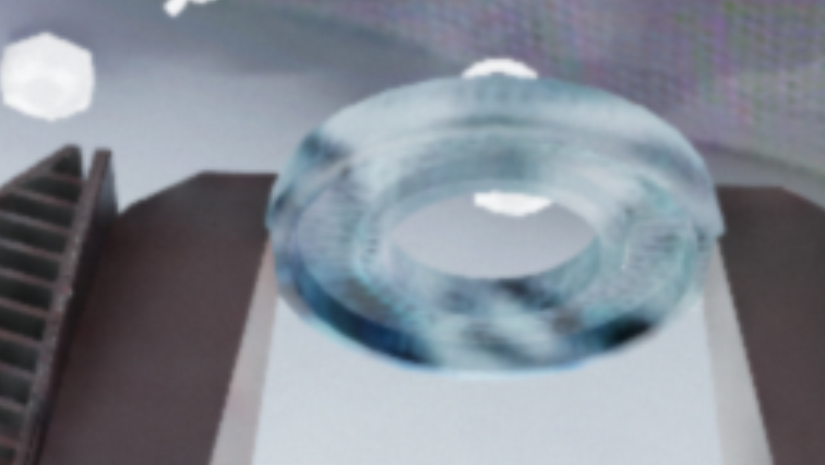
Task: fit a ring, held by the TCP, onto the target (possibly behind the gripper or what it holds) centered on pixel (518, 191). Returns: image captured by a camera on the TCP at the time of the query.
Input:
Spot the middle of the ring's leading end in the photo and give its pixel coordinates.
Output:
(493, 219)
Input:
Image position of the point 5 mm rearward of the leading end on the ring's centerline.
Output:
(493, 258)
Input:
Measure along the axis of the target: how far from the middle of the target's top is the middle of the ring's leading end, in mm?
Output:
4.8 mm
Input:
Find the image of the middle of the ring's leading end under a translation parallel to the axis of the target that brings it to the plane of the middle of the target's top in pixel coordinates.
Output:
(492, 182)
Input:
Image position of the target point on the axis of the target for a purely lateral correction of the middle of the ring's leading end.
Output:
(519, 227)
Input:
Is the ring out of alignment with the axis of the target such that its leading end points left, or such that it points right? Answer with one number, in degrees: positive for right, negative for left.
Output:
1
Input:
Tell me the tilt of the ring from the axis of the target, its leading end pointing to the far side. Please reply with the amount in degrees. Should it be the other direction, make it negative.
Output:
0
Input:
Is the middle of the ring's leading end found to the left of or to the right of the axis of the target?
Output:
left
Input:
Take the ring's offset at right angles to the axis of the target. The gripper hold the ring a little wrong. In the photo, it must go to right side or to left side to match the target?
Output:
Right side
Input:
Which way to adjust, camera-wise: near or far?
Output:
Far.
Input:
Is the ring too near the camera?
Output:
Yes
